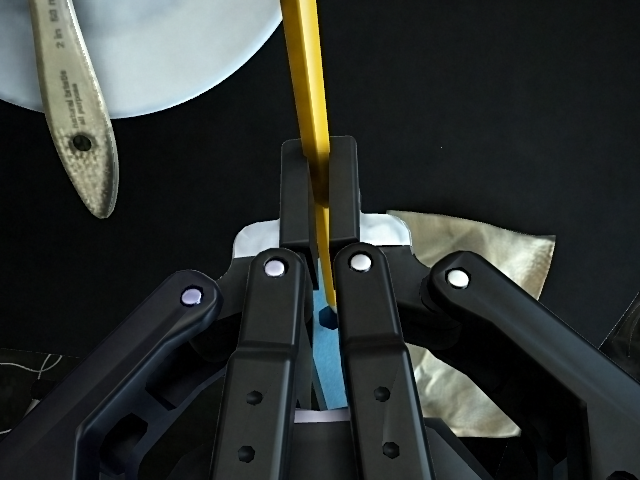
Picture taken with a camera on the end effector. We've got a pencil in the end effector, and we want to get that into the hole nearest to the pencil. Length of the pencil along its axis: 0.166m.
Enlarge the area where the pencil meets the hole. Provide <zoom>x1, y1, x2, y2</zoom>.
<zoom>280, 250, 380, 350</zoom>
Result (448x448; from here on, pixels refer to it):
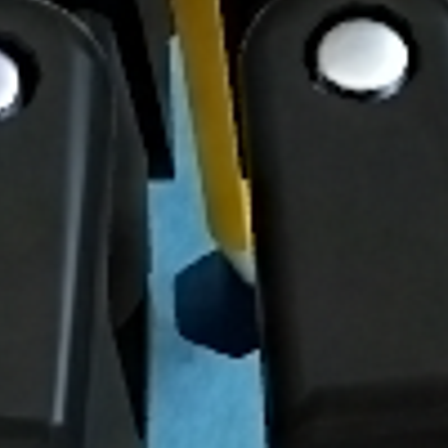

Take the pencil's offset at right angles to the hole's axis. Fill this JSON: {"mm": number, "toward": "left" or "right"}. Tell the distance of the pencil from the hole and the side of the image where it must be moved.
{"mm": 2.2, "toward": "left"}

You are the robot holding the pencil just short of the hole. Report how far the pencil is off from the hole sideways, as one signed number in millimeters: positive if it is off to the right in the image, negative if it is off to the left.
+2.2 mm

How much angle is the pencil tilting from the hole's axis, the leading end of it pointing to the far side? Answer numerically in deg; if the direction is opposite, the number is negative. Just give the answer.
+1
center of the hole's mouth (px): (232, 300)
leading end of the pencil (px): (255, 287)
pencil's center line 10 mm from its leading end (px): (248, 237)
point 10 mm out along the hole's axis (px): (231, 249)
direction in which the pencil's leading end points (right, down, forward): [0.09, 0.59, 0.81]
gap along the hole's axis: 2.8 mm
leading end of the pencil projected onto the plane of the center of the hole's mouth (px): (255, 301)
